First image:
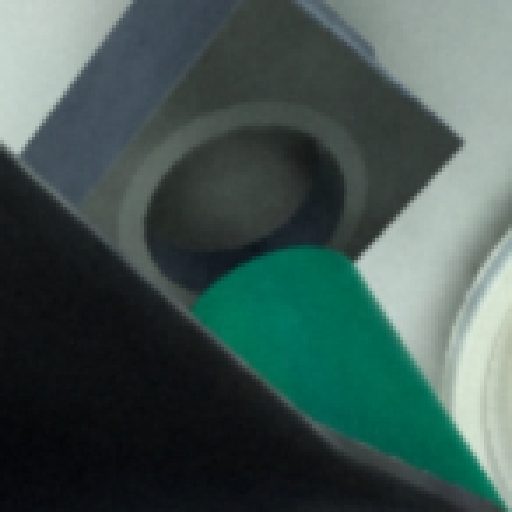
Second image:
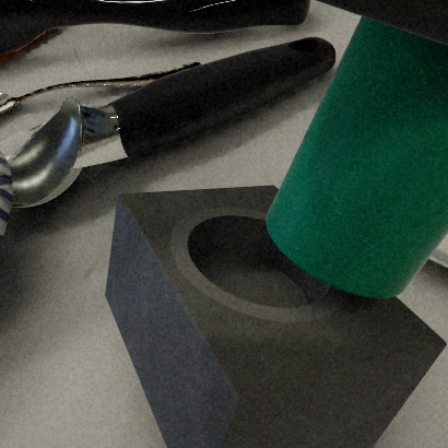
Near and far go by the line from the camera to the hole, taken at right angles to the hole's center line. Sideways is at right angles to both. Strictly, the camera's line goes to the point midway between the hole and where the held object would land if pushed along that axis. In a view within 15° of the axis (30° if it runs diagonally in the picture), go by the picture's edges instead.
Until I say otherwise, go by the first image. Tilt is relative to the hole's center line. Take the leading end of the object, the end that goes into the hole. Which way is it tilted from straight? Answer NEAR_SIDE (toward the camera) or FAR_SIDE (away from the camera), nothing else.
NEAR_SIDE
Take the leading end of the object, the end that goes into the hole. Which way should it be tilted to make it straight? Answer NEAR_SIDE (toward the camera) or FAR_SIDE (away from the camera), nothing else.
FAR_SIDE
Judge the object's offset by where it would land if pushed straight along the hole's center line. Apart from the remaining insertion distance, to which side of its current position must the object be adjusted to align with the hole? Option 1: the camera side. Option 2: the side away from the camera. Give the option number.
1
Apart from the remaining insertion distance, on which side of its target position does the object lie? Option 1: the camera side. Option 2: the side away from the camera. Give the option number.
2
